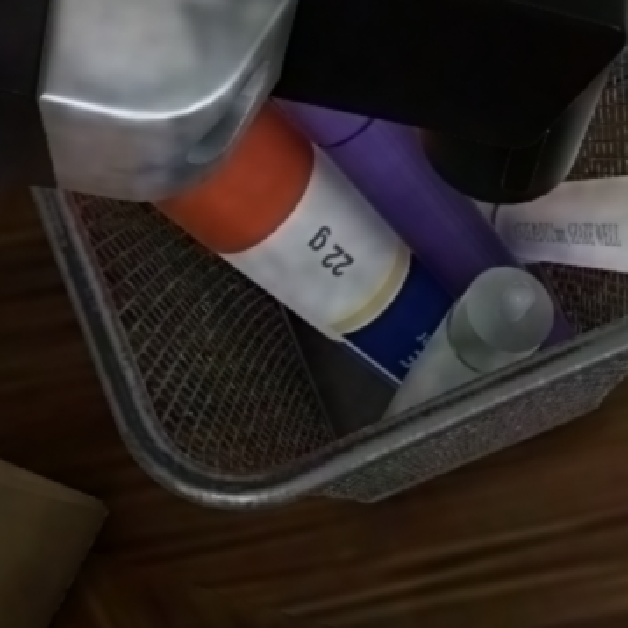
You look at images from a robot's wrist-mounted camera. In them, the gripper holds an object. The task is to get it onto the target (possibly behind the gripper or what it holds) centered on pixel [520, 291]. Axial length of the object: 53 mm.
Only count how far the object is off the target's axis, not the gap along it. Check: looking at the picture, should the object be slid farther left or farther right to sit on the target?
Farther right
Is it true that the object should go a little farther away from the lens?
No
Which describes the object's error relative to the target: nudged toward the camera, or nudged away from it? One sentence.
It's nudged away from the camera.
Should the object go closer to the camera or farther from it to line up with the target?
Closer
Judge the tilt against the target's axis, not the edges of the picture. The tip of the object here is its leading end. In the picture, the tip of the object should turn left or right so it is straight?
right
